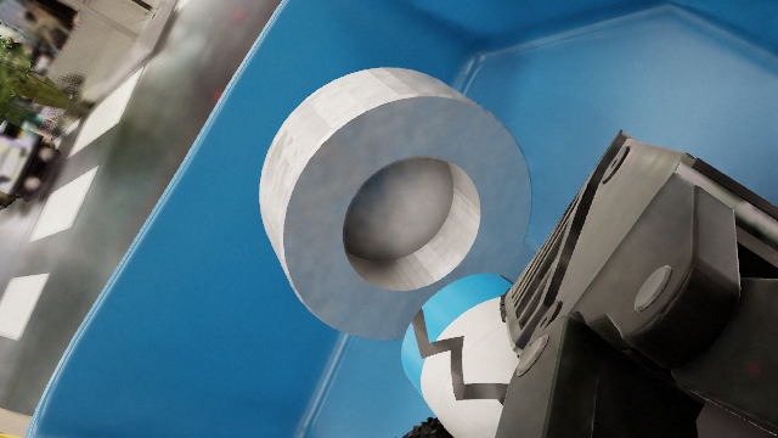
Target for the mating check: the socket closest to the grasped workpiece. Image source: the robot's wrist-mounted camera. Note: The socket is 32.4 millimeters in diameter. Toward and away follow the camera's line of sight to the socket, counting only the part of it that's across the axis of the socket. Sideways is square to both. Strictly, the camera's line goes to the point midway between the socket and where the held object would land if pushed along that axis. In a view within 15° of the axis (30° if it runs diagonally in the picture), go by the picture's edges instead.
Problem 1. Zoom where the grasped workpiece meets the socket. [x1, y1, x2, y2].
[240, 8, 670, 438]
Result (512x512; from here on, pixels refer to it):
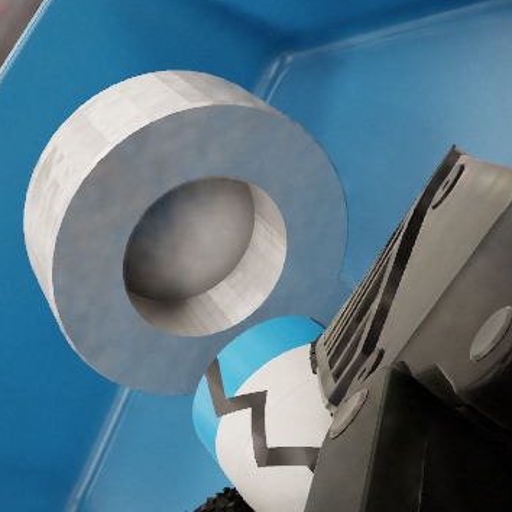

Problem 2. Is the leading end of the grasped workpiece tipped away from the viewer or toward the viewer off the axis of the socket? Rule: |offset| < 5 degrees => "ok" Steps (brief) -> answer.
Leading end at (267, 386)
10 mm back along its center line: (300, 425)
If it were straight, that would be at (294, 421)
The difference has a component of 7.3 px away from the viewer
At about 4.9 px/mm, that's 7.3 / 4.9 = 1.5 mm
Its tail end leans asin(1.5 / 10) = 9° that way, so its leading end points toward the viewer
=> Toward

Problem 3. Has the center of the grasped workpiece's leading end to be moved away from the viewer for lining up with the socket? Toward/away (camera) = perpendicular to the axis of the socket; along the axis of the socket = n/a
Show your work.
Leading end at (267, 386), socket at (207, 258)
Gap along the axis ≈ 30.6 mm
Pushed straight in, it lands at (200, 302)
Its miss has a component of 28.8 px away from the viewer
Scale that way ≈ 4.47 px/mm
Offset = 28.8 / 4.47 = 6.4 mm
=> No

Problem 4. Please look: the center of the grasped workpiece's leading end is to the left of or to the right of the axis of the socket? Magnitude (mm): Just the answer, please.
6.2 mm left
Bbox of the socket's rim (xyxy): [122, 175, 286, 336]
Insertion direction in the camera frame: [-0.33, -0.40, 0.86]
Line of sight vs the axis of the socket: 33 degrees
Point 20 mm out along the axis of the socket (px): (249, 307)
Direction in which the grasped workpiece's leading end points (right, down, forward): [-0.43, -0.47, 0.77]
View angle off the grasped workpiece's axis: 50 degrees
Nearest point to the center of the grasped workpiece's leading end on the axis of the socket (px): (276, 337)
